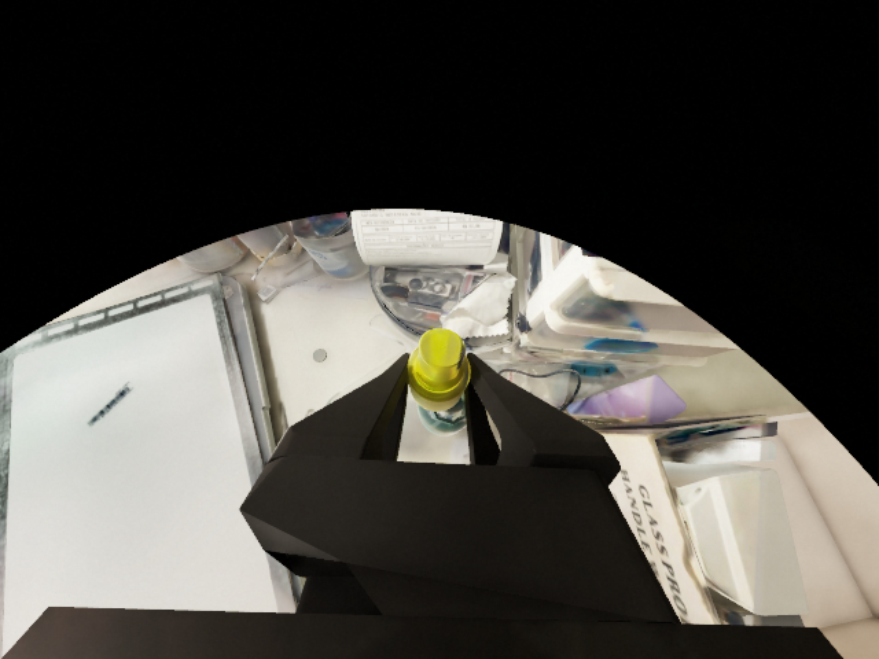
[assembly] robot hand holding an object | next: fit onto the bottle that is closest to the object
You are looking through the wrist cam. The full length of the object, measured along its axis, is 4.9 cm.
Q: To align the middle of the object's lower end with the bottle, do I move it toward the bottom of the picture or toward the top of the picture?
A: Down
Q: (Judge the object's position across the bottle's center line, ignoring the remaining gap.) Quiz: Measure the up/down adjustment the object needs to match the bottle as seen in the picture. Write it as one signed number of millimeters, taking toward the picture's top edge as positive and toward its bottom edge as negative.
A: -8 mm
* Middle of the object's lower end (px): (436, 383)
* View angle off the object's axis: 14.9°
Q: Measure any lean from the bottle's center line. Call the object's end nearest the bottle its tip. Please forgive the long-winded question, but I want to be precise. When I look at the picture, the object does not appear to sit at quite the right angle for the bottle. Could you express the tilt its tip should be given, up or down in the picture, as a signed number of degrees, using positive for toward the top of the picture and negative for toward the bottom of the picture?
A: +5.6°
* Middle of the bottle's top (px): (451, 401)
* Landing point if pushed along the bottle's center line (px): (435, 385)
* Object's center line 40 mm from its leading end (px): (440, 356)
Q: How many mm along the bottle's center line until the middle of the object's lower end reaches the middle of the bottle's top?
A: Can't tell exactly when looking along the axis: roughly 0 to 14 mm. A side view would help.
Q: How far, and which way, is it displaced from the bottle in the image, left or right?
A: 8 mm left
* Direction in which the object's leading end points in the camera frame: [-0.05, 0.44, 0.90]
